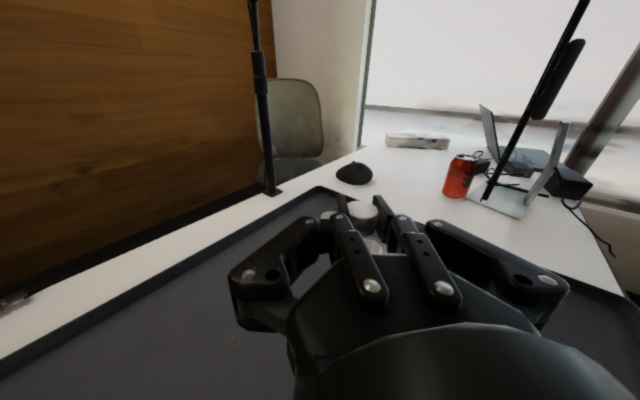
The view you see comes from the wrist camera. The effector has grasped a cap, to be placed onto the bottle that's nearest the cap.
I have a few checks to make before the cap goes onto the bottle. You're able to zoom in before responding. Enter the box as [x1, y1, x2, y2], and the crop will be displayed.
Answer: [310, 190, 410, 290]
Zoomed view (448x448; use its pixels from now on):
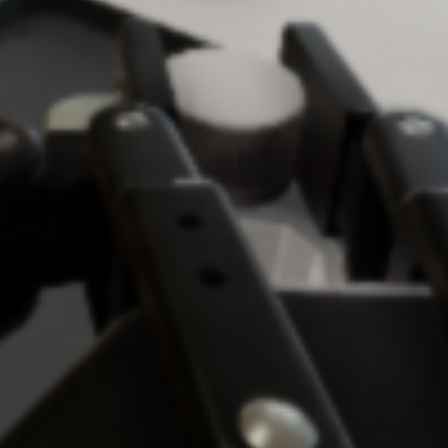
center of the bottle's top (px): [263, 260]
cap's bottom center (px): [218, 161]
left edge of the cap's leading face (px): [142, 146]
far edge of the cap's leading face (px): [226, 118]
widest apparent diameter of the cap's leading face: 158 px
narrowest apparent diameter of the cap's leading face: 93 px
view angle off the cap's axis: 53°
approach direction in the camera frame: [-0.01, 0.86, 0.51]
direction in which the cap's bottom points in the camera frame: [-0.03, 0.86, 0.51]
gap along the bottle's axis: 10.3 mm
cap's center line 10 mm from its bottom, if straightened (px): [224, 114]
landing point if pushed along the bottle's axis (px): [212, 205]
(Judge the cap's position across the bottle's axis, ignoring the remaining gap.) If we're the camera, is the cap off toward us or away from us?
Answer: away from us
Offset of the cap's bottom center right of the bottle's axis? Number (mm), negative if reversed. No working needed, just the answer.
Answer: -10.2
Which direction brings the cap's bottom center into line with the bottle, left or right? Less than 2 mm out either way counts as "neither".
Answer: right
